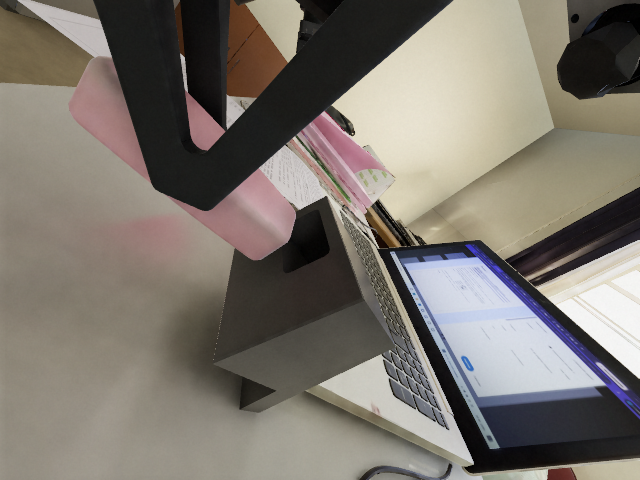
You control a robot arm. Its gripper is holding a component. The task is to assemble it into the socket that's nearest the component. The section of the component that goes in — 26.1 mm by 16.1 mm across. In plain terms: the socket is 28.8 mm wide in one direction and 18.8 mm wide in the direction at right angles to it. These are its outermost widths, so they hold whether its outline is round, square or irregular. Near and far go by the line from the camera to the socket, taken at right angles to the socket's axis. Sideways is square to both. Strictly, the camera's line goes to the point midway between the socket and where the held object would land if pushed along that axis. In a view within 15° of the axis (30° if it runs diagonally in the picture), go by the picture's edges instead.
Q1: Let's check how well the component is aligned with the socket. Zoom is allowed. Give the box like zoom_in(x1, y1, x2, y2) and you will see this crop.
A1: zoom_in(50, 0, 440, 390)
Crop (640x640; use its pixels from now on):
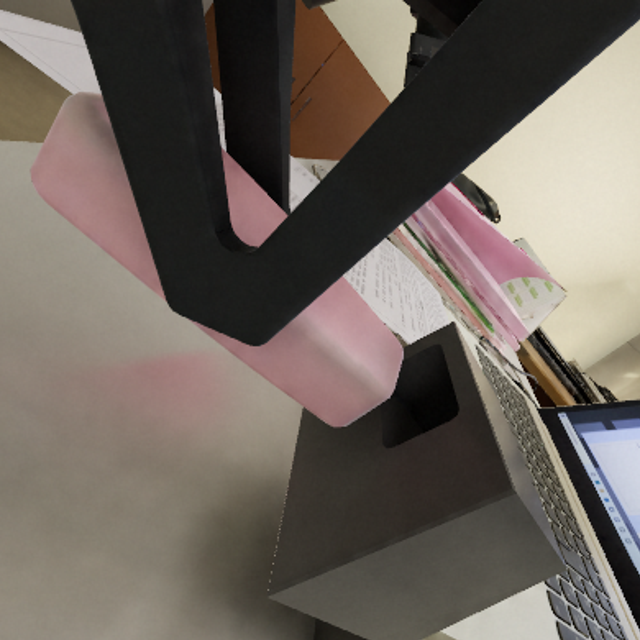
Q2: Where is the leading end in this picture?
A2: (377, 390)
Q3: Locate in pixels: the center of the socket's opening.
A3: (414, 391)
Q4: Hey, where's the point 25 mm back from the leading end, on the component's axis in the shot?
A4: (288, 306)
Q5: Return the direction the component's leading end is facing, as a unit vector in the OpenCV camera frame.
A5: [0.62, 0.65, 0.44]
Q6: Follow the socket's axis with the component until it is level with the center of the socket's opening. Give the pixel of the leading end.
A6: (393, 409)
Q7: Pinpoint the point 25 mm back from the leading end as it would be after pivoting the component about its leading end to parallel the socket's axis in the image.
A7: (302, 301)
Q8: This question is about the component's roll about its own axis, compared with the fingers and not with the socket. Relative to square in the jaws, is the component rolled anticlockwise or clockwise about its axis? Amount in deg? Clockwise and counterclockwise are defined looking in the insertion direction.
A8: Clockwise, 8°
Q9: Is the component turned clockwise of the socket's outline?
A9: Yes.
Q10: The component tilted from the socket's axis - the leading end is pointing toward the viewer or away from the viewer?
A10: Toward
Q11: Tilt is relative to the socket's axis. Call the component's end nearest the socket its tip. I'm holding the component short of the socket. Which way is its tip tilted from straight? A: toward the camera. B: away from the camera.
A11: A
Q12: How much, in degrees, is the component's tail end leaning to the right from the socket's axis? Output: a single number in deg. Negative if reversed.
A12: -7
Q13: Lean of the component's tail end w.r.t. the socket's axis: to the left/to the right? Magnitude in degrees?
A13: Left, 7°
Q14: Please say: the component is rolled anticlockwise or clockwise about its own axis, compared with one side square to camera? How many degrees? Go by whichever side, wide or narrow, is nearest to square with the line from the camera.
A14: Clockwise, 33°
